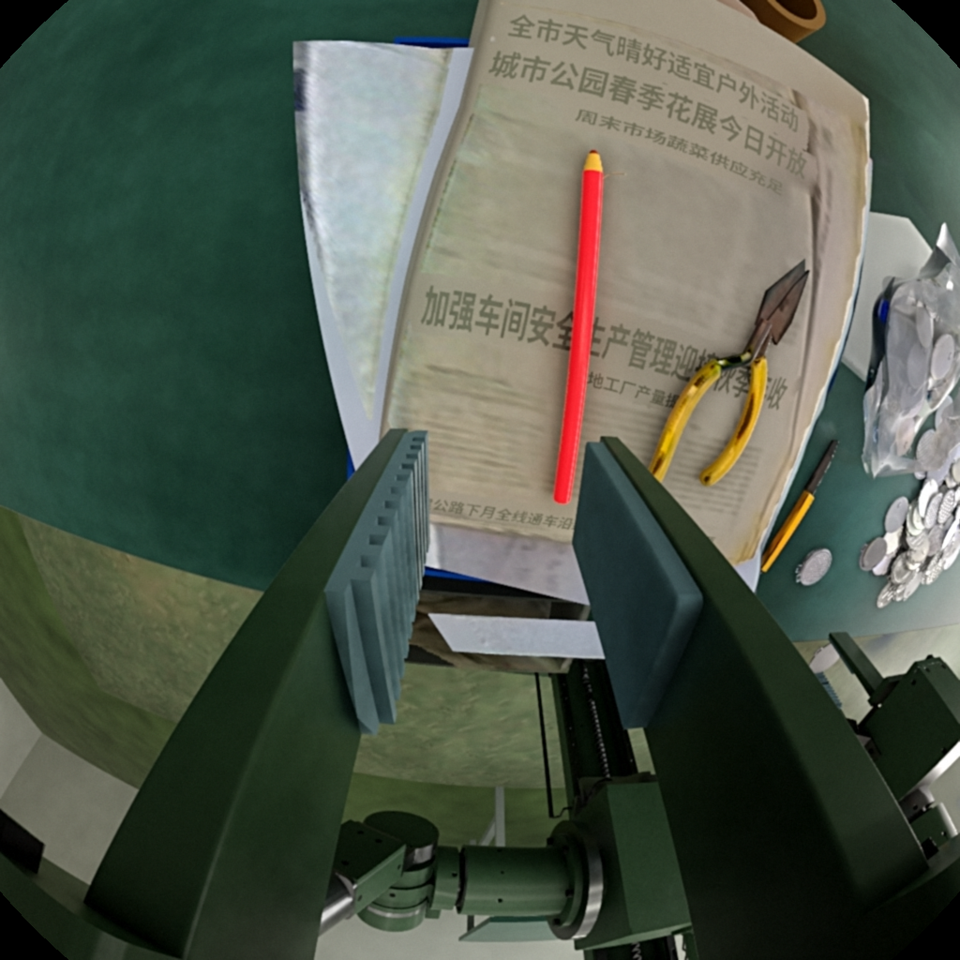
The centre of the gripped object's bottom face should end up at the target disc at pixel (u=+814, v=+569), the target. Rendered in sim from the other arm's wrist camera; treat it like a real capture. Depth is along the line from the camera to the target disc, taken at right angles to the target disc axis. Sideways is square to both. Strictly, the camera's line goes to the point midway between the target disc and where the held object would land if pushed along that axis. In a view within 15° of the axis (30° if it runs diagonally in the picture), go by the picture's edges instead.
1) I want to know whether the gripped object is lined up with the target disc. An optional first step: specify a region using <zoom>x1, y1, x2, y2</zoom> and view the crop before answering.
<zoom>690, 490, 880, 680</zoom>
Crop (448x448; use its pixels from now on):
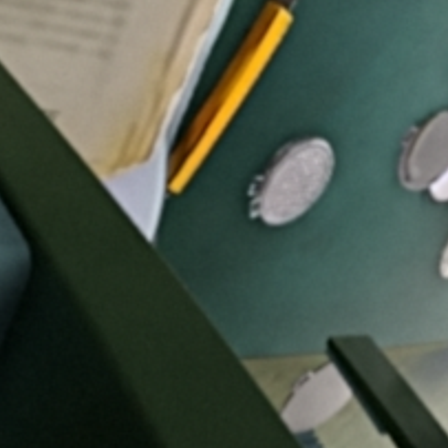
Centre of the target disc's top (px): (292, 186)
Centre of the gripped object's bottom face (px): (319, 391)
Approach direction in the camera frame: [0.01, -0.41, 0.91]
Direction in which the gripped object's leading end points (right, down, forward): [0.02, -0.42, 0.91]
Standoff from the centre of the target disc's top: 79 mm
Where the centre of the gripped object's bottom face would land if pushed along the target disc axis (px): (227, 267)
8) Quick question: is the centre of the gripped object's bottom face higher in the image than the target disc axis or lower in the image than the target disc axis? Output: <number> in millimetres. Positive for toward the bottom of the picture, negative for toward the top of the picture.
44
